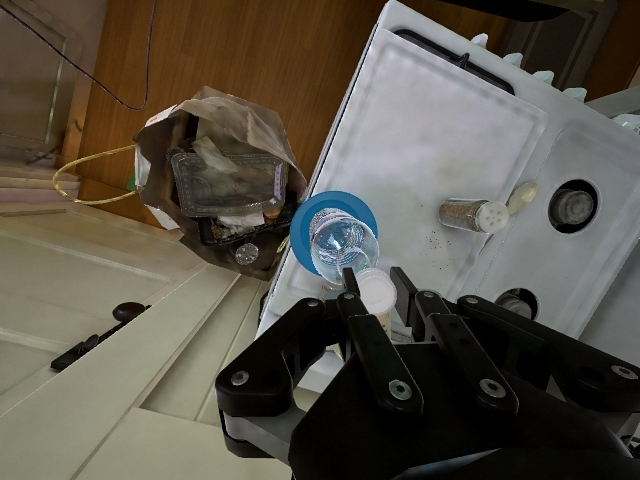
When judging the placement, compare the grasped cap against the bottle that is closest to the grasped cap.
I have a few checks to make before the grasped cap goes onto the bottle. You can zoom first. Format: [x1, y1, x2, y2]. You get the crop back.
[300, 240, 400, 340]
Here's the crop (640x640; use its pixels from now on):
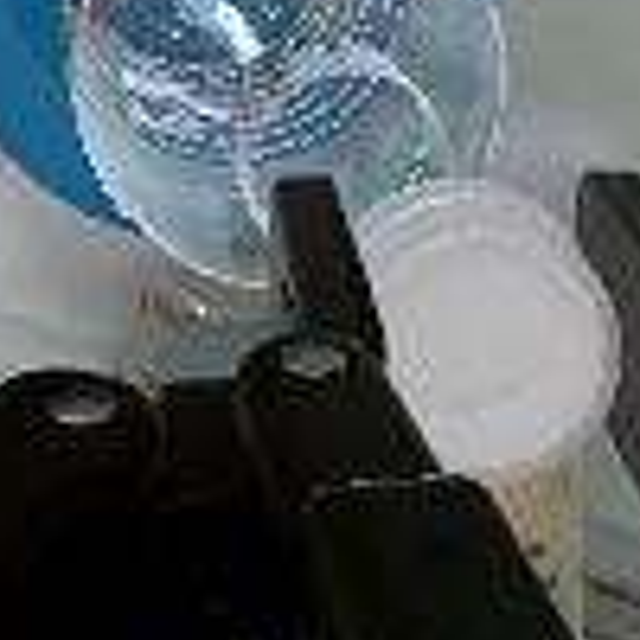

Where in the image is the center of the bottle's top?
(353, 175)

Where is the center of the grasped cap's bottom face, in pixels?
(455, 308)

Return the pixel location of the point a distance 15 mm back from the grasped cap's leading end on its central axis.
(485, 361)

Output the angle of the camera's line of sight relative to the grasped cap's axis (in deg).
22 deg

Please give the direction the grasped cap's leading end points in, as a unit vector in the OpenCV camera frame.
[0.01, -0.15, 0.99]

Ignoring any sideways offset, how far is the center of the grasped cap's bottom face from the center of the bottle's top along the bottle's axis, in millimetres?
18.7 mm

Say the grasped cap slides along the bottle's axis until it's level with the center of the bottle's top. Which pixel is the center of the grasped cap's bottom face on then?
(412, 248)

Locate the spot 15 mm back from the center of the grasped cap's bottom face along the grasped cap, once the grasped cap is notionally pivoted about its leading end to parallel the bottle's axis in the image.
(497, 367)

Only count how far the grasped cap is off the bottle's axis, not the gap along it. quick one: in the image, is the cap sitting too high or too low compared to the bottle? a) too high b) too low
b

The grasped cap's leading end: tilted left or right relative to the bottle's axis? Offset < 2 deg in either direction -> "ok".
Right

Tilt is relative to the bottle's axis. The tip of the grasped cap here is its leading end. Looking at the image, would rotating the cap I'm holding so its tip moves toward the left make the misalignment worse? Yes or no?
No
